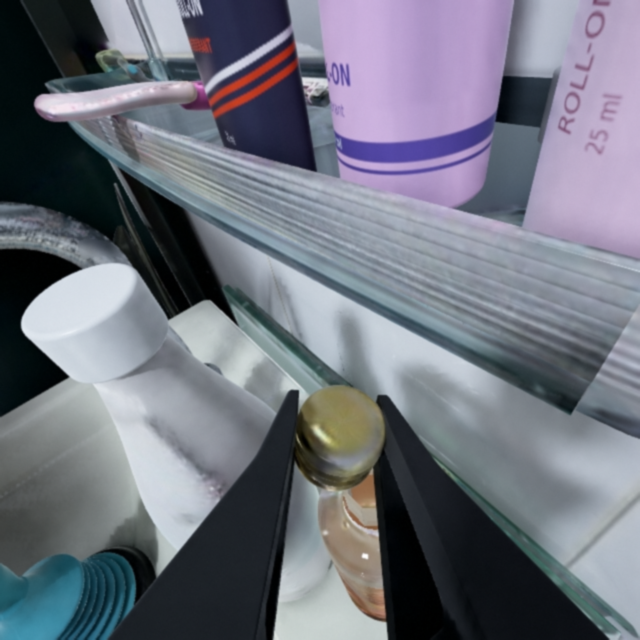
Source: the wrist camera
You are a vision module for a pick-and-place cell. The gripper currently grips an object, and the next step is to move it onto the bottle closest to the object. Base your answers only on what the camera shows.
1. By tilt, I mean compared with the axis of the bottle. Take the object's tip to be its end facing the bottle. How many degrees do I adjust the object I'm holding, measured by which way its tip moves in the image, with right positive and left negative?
14°
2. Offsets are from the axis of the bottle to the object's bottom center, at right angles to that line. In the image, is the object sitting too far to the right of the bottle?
No
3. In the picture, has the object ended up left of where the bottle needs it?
Yes
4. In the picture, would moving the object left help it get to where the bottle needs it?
No
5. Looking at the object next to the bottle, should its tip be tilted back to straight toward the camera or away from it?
Its tip should be tilted back toward the camera.
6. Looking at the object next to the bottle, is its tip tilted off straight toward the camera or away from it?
Its tip is tilted off away from the camera.
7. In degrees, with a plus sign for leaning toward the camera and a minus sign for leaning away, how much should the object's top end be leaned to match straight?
-7°
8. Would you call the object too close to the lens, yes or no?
No
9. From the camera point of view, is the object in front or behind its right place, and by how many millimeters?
Behind, 4 mm
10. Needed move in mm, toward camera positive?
4 mm
